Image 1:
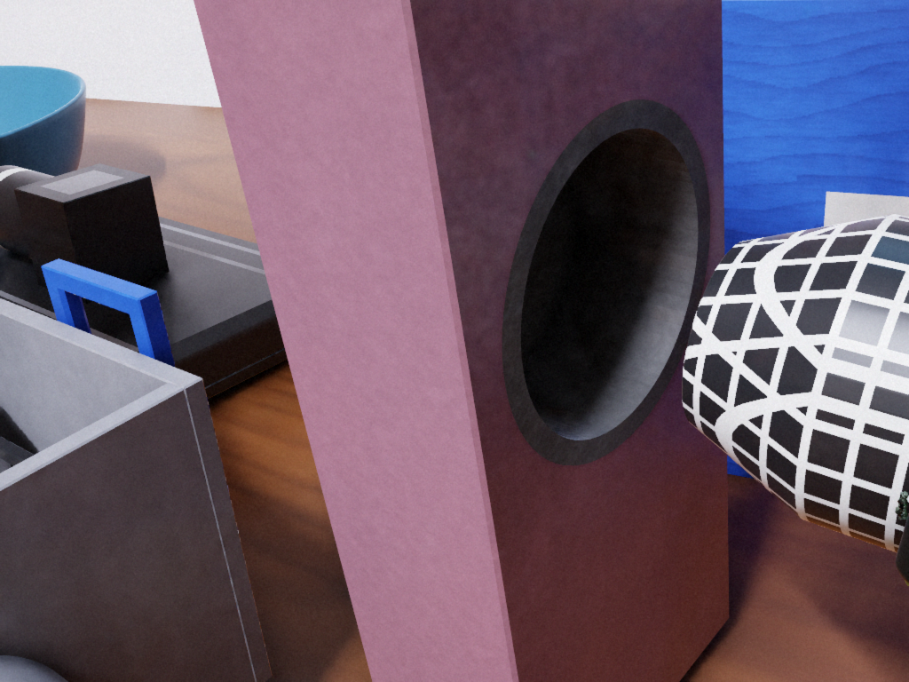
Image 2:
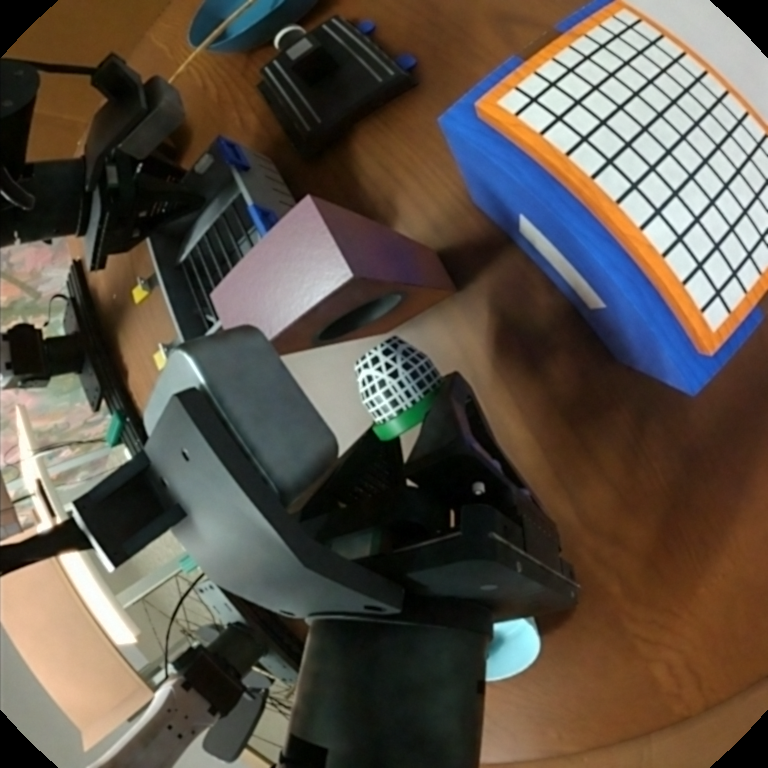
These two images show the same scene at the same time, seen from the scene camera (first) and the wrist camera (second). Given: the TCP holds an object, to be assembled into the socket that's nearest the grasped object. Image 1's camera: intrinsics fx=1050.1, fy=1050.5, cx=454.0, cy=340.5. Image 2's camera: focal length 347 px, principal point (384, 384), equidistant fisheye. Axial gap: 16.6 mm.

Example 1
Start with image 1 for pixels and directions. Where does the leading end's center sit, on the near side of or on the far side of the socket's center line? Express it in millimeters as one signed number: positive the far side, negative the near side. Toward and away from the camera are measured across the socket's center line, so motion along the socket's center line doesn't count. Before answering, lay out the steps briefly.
Image 1: leading end at (720, 333), socket at (618, 288)
Image 2: leading end at (374, 349), socket at (359, 318)
Let g be the gap along the axis, d the offset away from image 1's camera, and s the offset downward in image 1
s ≈ 2.5 mm
In image 1 it looks 14.2 mm out along the axis: 0.86 g + 0.5 d = 14.2
In image 2 it looks -0.5 mm across the axis (right is positive): 0.99 d - 0.13 s = -0.5
Solving: g = 16.6 mm, d = -0.2 mm
So: -0.2
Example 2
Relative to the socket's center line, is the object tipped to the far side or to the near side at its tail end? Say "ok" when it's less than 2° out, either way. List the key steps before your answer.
If it were straight, the object would be seen about 66° from end-on
It's seen about 73° from end-on
Its tail end leans 73 - 66 = 7° to the far side, so its leading end points to the near side
So: Far side
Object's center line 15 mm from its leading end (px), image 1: (835, 365)
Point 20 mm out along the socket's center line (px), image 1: (750, 321)
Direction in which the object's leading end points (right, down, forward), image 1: [-0.82, -0.26, 0.50]
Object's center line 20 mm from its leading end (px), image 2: (398, 383)
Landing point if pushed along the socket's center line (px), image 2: (359, 319)
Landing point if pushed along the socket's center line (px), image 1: (613, 305)
